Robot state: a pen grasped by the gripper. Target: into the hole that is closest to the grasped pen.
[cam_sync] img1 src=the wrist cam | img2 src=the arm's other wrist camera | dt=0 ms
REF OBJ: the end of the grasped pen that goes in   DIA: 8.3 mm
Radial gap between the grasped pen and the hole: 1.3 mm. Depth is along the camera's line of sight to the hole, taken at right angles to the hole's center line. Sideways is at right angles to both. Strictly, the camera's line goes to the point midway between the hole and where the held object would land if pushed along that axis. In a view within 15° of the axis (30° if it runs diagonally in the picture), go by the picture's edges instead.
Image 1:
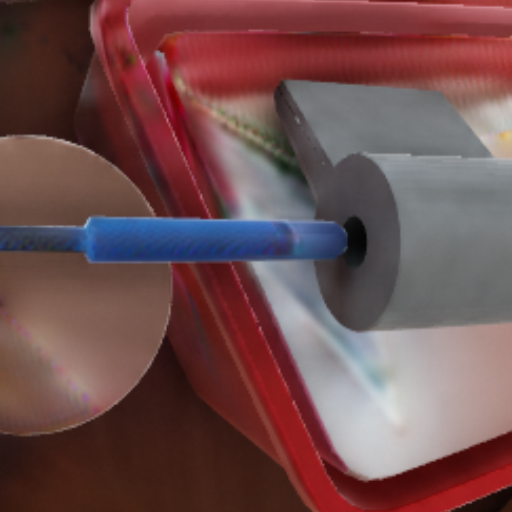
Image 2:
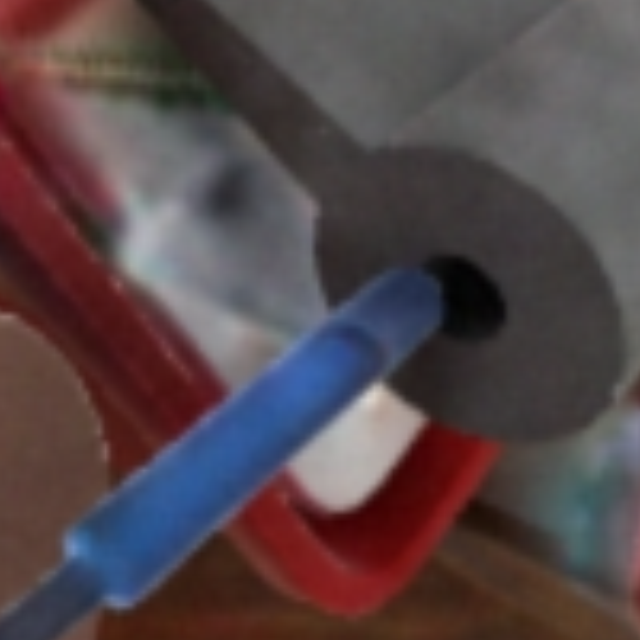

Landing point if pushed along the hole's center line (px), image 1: (344, 240)
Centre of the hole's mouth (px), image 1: (353, 242)
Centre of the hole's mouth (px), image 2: (458, 299)
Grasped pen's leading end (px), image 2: (421, 290)
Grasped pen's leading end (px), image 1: (342, 240)
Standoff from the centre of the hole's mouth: 0.4 mm

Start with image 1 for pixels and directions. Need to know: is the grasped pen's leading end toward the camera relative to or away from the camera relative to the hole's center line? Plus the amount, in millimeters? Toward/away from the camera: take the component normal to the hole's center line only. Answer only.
Away, 4.0 mm

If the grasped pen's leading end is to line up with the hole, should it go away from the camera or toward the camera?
Toward
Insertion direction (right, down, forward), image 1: [0.90, 0.04, 0.43]
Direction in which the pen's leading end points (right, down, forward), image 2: [0.72, -0.44, 0.54]
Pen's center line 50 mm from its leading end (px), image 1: (107, 239)
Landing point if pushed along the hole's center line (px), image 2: (423, 288)
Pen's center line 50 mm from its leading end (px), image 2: (123, 547)

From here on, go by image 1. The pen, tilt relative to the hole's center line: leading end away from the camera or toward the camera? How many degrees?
Toward, 1°
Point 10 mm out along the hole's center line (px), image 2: (408, 345)
